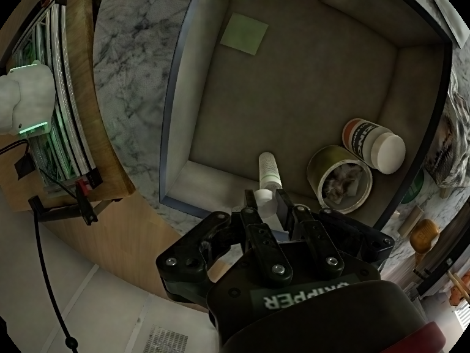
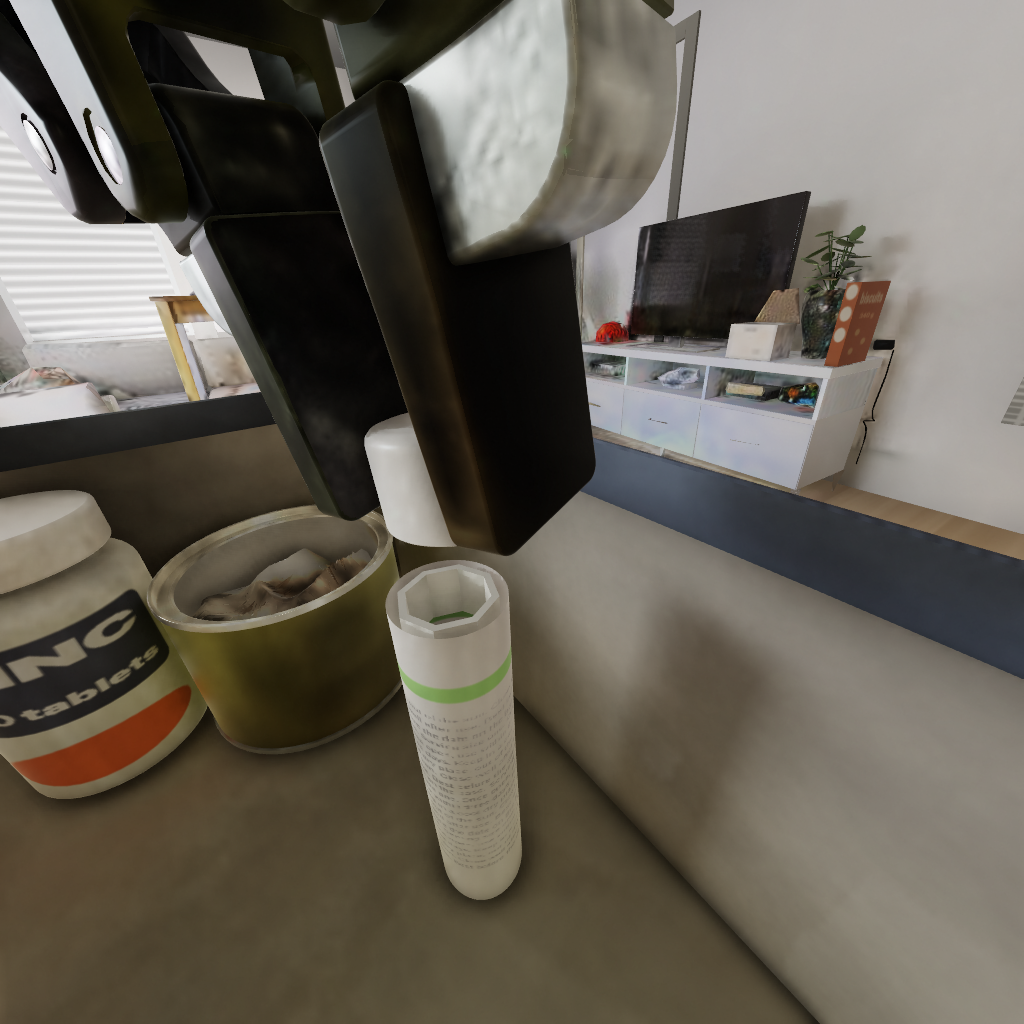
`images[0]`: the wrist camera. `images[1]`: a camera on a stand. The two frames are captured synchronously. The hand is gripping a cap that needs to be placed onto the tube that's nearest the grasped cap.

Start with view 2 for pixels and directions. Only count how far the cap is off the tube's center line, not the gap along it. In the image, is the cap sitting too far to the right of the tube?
Yes
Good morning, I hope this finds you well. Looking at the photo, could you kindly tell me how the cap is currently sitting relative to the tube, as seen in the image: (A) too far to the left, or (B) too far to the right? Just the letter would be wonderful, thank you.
B
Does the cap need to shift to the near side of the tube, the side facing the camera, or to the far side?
far
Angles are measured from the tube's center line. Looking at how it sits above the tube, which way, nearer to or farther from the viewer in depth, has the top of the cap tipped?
Away from the viewer
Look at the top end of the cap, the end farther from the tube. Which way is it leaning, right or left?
Left
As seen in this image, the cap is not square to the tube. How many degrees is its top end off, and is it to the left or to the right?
4.4 degrees, to the left
